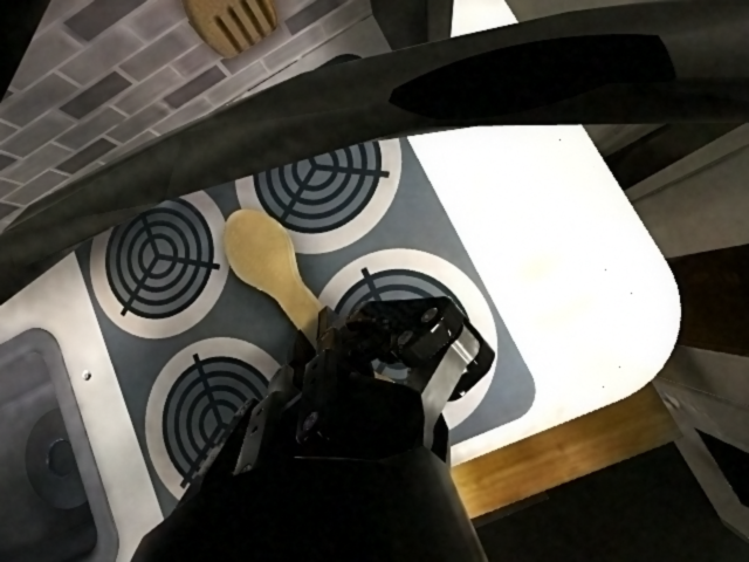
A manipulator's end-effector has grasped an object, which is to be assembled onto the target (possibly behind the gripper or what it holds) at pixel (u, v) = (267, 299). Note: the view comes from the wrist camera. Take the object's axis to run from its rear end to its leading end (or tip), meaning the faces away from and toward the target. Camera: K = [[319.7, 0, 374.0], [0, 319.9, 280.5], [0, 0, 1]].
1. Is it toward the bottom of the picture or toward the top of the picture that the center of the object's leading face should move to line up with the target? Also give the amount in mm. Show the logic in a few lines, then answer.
Leading end at (306, 314), target at (267, 299)
Gap along the axis ≈ 11.0 mm
Pushed straight on, it lands at (312, 313)
Its miss has a component of 15.2 px toward the bottom of the picture
Scale that way ≈ 1.52 px/mm
Offset = 15.2 / 1.52 = 10.0 mm
So: up, 10.0 mm

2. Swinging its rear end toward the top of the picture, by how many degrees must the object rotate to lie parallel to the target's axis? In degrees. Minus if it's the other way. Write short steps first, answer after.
Leading end at (306, 314)
10 mm back along its center line: (299, 314)
If it were straight, that would be at (299, 314)
The difference has a component of 0.2 px toward the bottom of the picture
At about 1.71 px/mm, that's 0.2 / 1.71 = 0.1 mm
Its rear end leans asin(0.1 / 10) = 1° that way, so its leading end points toward the top of the picture
So: 1

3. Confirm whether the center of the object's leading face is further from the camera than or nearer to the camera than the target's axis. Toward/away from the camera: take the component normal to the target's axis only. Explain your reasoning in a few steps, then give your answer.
Leading end at (306, 314), target at (267, 299)
Gap along the axis ≈ 11.0 mm
Pushed straight on, it lands at (312, 313)
Its miss has a component of 44.9 px nearer to the camera
Scale that way ≈ 1.42 px/mm
Offset = 44.9 / 1.42 = 31.6 mm
So: nearer
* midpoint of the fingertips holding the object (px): (322, 331)
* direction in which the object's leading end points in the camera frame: [0.18, 0.06, 0.98]
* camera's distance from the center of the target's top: 22.7 cm
